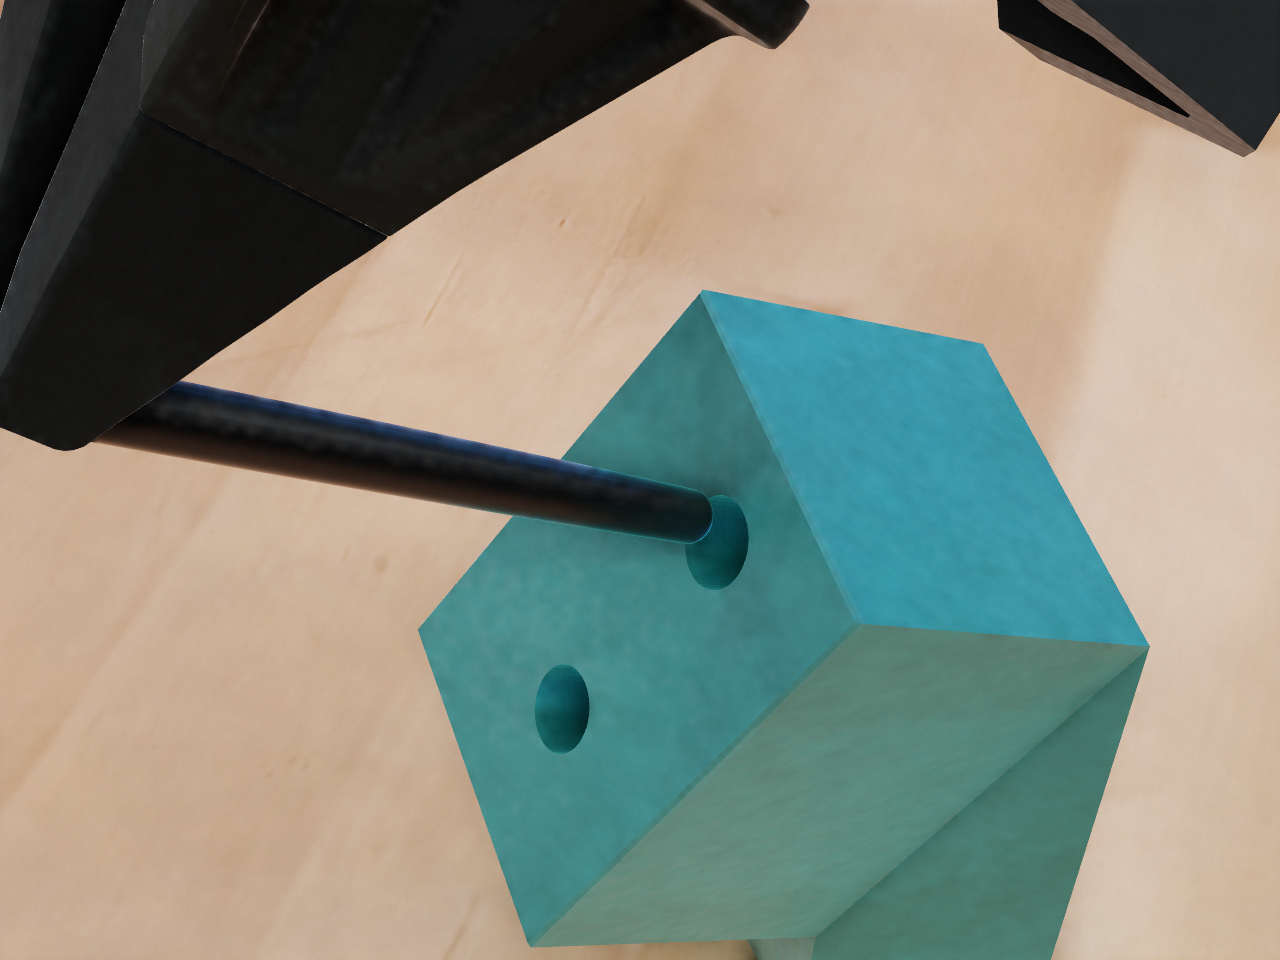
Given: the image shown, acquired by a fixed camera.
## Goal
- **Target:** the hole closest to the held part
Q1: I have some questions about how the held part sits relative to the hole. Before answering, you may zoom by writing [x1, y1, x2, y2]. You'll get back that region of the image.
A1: [560, 410, 850, 700]
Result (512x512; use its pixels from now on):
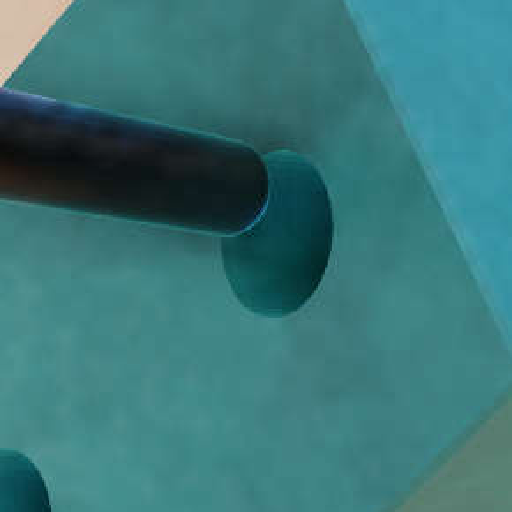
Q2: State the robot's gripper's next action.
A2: Tilt the held part's back end 3° toward the bottom of the picture, pivoting on its leading end. Shift the held part 3 mm toward the bottom of the picture. Then guide it straight in.
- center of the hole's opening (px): [276, 234]
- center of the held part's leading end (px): [248, 191]
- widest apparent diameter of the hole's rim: 168 px
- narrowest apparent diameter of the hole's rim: 110 px
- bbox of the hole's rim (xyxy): [221, 150, 332, 318]
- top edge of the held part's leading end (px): [255, 144]
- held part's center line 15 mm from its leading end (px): [80, 159]
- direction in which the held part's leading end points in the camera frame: [0.74, 0.15, 0.65]
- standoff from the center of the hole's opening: 2 mm
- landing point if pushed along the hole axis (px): [270, 194]
